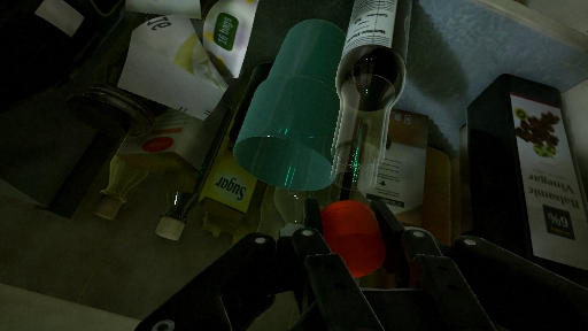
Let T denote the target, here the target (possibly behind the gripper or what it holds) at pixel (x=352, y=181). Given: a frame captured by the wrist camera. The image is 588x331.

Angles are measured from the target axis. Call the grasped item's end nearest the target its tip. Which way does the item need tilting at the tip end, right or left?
Right
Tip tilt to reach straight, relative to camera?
28.4° toward the camera.
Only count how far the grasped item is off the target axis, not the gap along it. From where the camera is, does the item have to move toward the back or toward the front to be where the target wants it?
back
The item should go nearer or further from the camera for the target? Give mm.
Further, 2.9 mm.
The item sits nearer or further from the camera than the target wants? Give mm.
Nearer, 2.9 mm.
